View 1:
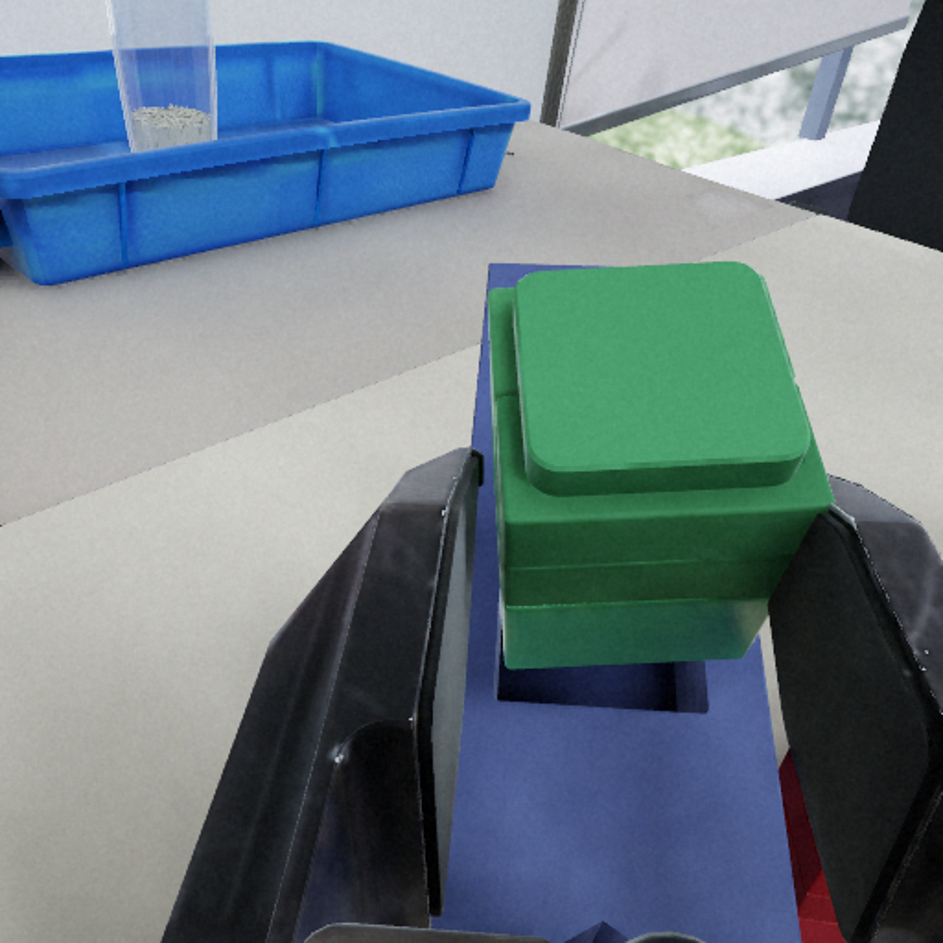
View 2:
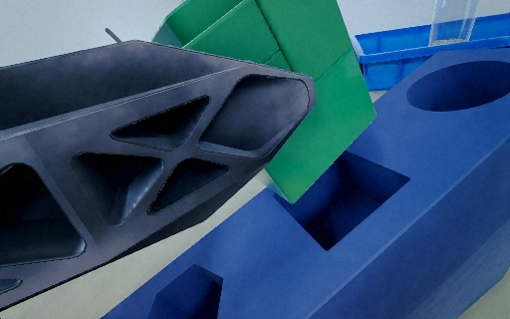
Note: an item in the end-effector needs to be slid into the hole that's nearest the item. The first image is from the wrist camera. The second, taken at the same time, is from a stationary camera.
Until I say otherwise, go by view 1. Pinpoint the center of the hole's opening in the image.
(599, 611)
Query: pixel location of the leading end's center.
(610, 558)
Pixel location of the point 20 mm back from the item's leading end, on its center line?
(626, 481)
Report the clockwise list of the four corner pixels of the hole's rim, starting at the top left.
(504, 523), (693, 532), (710, 714), (492, 700)
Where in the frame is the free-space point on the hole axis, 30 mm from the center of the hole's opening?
(619, 508)
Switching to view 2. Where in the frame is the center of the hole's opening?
(331, 188)
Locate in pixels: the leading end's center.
(297, 144)
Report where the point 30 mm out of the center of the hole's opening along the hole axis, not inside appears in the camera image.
(297, 117)
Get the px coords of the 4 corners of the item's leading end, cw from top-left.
(236, 166), (299, 106), (378, 115), (293, 205)
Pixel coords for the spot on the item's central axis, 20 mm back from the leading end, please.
(262, 88)
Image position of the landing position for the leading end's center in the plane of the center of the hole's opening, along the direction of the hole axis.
(323, 194)
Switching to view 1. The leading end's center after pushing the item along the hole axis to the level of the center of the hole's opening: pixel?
(596, 630)
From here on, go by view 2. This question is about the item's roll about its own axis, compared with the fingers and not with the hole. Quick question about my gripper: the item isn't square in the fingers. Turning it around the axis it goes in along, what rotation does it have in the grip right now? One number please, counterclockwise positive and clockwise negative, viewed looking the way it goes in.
6°
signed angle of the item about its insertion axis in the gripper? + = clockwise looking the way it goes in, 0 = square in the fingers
-6°
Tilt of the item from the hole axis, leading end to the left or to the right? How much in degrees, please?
3 degrees right
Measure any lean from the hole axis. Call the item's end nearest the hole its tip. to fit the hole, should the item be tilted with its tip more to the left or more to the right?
left
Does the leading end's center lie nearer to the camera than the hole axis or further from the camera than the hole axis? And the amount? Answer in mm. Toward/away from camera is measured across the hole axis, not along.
0.9 mm nearer
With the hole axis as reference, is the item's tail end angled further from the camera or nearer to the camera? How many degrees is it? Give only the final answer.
1 degree nearer
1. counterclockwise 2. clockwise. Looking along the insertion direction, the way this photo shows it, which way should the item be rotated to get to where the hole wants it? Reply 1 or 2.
2
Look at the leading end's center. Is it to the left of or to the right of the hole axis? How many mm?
3.5 mm left
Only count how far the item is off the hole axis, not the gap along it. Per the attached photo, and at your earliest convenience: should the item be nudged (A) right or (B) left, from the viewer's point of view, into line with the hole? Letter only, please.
A
